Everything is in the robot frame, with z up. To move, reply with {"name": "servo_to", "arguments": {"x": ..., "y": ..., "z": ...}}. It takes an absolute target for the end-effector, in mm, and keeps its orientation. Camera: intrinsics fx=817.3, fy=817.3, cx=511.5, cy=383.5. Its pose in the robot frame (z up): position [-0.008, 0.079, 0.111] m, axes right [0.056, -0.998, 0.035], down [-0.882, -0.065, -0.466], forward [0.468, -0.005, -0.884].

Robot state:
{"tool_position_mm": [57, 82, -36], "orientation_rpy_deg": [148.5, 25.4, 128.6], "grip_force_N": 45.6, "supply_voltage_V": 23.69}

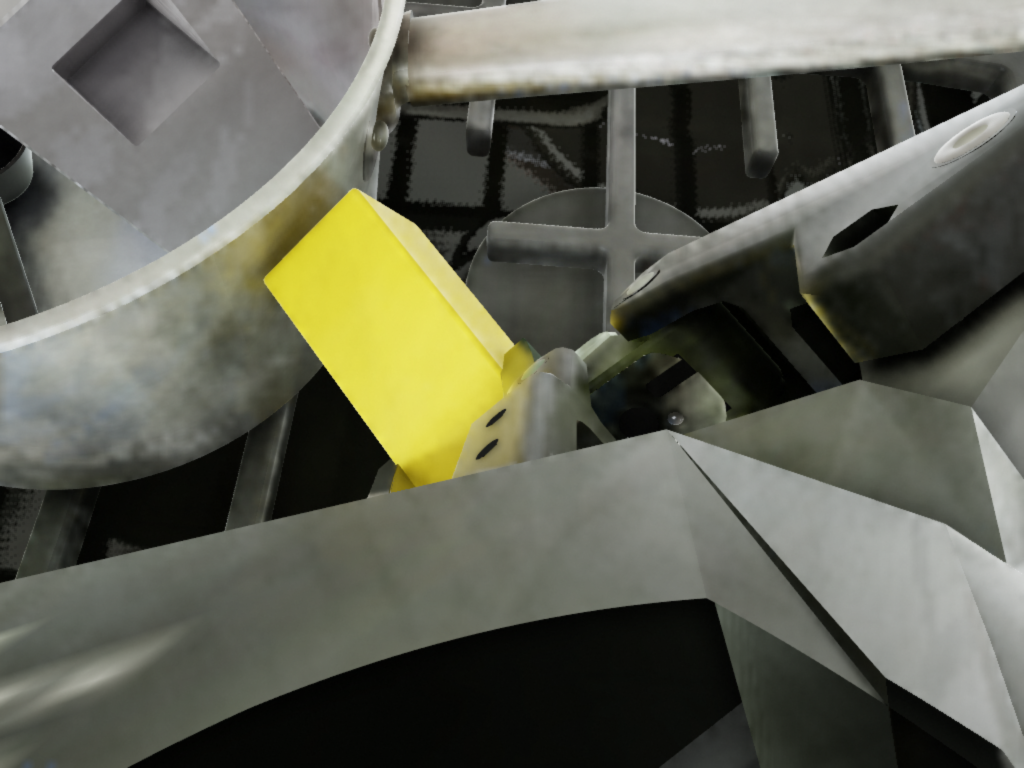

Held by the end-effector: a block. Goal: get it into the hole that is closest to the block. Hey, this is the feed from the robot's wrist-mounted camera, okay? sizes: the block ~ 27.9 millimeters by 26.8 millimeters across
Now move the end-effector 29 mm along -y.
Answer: {"name": "servo_to", "arguments": {"x": 57, "y": 53, "z": -36}}
